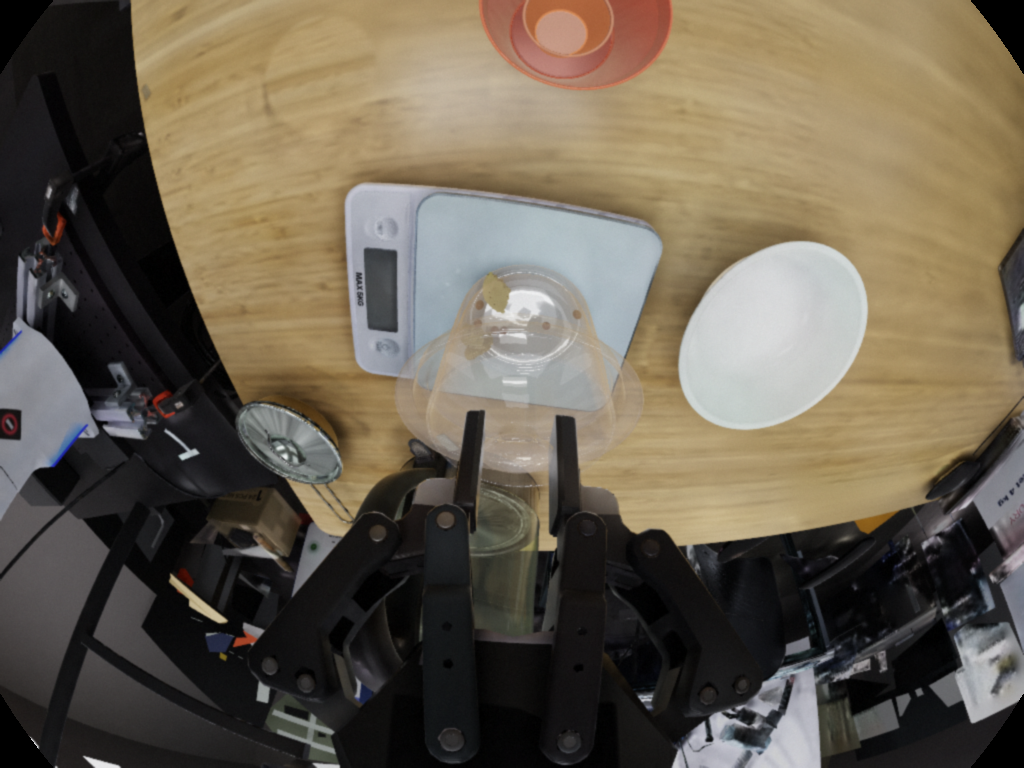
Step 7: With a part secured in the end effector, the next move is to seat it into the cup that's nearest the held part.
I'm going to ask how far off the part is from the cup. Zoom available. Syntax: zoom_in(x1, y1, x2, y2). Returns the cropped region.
zoom_in(330, 80, 880, 630)
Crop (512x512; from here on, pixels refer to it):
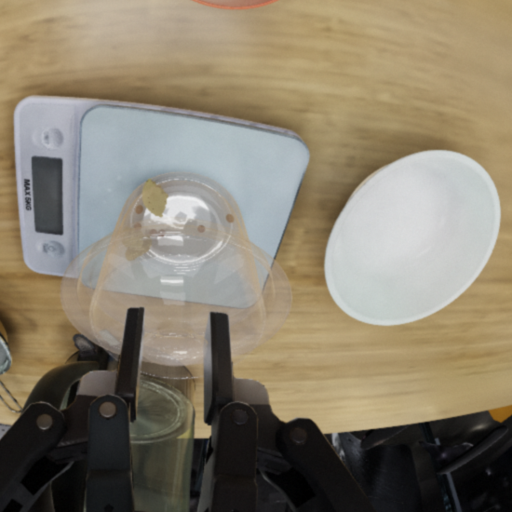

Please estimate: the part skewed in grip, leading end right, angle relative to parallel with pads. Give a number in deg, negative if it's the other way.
0

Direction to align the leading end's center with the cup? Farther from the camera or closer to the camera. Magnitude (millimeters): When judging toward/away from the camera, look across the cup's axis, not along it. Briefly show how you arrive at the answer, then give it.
Leading end at x=176, y=286, cup at x=177, y=326
Gap along the axis ≈ 9.5 mm
Pushed straight in, it lands at x=176, y=272
Its miss has a component of 53.7 px closer to the camera
Scale that way ≈ 1.58 px/mm
Offset = 53.7 / 1.58 = 34.0 mm
=> 34.0 mm farther

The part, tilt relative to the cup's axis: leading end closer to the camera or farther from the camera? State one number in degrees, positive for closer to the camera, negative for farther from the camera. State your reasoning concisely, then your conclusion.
If it were straight, the part would be seen about 40° from end-on
It's seen about 53° from end-on
Its rear end leans 53 - 40 = 13° farther from the camera, so its leading end points closer to the camera
=> 13

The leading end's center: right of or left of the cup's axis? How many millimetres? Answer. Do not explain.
1.2 mm left

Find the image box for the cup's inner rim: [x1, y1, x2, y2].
[93, 257, 262, 377]

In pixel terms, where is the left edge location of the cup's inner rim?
x=92, y=322

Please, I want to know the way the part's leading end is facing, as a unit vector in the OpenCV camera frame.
[0.04, -0.79, 0.61]

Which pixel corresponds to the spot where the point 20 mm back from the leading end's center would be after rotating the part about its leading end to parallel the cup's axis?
x=174, y=320
